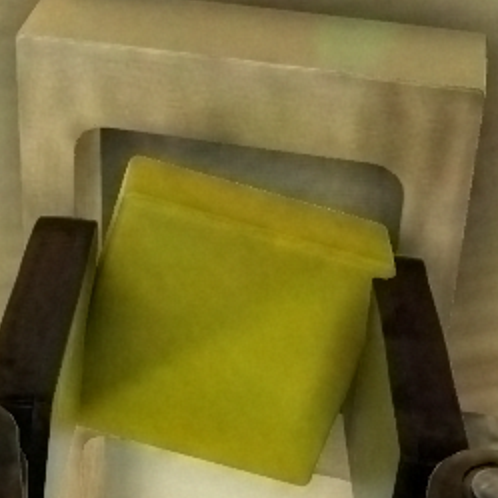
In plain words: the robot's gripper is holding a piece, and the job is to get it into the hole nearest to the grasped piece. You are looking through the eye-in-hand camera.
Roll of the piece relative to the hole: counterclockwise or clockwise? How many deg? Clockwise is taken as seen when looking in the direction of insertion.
clockwise, 14°
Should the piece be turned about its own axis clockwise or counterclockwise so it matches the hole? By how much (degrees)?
counterclockwise, 14°
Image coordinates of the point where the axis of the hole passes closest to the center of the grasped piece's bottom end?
(223, 301)
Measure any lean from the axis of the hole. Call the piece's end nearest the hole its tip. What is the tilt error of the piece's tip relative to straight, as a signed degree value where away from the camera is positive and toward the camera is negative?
+9°
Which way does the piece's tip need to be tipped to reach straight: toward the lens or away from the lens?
Toward the lens, by 9°.
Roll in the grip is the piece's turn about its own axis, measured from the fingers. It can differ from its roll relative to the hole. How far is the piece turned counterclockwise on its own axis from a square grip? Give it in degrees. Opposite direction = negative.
-11
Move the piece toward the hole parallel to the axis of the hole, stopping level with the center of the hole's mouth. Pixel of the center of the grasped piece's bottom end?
(228, 274)
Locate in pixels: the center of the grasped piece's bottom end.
(221, 298)
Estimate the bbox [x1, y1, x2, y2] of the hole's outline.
[73, 123, 408, 421]
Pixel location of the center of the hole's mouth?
(229, 277)
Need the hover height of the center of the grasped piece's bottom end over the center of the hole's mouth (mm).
5 mm
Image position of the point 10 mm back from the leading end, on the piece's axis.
(220, 344)
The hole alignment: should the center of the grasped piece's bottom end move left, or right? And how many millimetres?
0 mm
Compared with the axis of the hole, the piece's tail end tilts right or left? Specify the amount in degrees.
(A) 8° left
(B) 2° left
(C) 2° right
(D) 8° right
D
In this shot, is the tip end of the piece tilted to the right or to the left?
It's tilted to the left.
